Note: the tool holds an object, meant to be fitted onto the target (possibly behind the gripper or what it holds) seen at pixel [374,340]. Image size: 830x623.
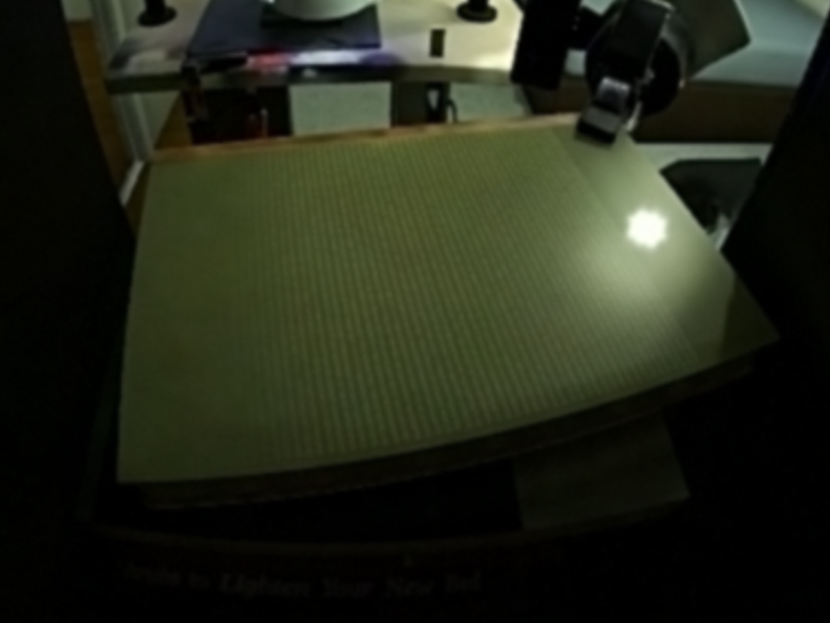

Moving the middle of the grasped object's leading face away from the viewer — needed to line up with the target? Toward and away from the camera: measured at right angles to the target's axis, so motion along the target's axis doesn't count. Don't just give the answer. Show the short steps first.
Lower end at (434, 285), target at (374, 340)
Gap along the axis ≈ 16.1 mm
Pushed straight on, it lands at (432, 308)
Its miss has a component of 35.2 px away from the viewer
Scale that way ≈ 1.84 px/mm
Offset = 35.2 / 1.84 = 19.1 mm
Answer: No

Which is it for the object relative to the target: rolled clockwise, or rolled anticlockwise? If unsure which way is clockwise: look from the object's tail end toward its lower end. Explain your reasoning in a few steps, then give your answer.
Across its lower end, its midline runs from (151, 319) to (666, 243)
Matched to the target, that would run from (157, 282) to (683, 272)
So it's rolled about 9° anticlockwise
Answer: Anticlockwise

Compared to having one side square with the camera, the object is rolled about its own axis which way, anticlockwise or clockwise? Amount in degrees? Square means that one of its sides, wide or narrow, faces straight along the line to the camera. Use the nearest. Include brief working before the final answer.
Across its lower end, its midline runs from (151, 319) to (666, 243)
Square to the camera, that would run from (174, 243) to (697, 311)
So it's rolled about 21° anticlockwise
Answer: Anticlockwise, 21 deg

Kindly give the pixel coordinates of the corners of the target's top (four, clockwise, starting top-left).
(161, 201), (579, 197), (691, 497), (73, 519)

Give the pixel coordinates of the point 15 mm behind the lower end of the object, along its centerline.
(437, 263)

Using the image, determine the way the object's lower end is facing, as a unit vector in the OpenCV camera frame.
[-0.09, 0.77, 0.63]

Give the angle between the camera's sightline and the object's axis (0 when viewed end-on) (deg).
39 deg
